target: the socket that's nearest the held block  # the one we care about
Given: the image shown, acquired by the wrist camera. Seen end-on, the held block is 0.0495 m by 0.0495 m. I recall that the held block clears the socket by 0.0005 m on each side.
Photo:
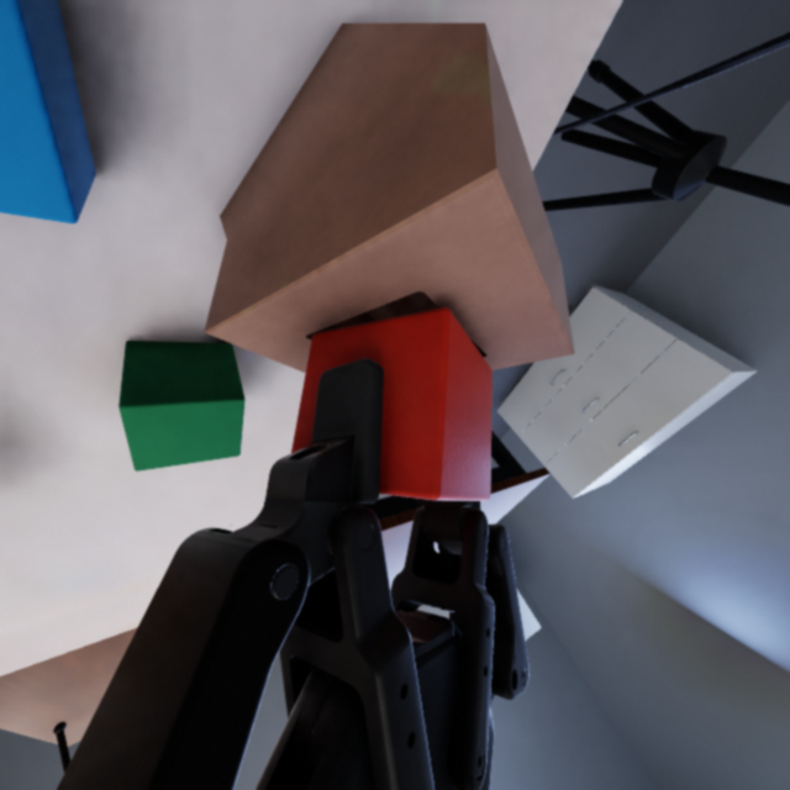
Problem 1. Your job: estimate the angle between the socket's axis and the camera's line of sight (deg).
63.6
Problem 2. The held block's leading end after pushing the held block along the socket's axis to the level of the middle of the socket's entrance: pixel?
(408, 342)
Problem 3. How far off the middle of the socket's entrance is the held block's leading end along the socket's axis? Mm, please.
3.9 mm
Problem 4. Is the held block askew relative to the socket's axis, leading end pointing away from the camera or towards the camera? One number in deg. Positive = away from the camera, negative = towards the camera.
-2.1
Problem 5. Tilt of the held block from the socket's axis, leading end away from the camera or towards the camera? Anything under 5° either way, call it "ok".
ok
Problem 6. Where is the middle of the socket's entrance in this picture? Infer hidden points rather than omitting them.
(399, 346)
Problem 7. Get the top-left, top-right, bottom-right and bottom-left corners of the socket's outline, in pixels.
(303, 336), (421, 290), (488, 356), (387, 378)
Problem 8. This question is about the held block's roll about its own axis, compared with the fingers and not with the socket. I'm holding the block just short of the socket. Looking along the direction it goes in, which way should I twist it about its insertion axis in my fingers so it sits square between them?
Counterclockwise
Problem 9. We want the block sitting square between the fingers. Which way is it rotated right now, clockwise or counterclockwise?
Right now it's rotated clockwise, by 8.5°.
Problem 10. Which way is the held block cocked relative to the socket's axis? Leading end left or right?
Right
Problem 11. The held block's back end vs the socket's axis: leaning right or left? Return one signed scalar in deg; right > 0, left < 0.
-3.3
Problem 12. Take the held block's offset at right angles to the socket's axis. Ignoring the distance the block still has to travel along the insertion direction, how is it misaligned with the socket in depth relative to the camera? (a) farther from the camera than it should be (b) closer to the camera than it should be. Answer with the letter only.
b
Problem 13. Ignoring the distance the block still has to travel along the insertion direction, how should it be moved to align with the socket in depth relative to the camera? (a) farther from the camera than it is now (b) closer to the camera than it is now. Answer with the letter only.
a
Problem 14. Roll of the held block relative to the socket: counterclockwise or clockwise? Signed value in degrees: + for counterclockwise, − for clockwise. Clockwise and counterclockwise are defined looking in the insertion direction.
-6.5
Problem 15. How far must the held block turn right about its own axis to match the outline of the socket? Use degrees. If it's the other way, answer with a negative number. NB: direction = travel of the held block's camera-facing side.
-6.5
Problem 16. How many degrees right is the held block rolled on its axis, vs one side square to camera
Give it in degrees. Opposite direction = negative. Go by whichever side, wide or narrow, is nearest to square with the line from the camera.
-29.4
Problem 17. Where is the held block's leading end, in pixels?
(408, 352)
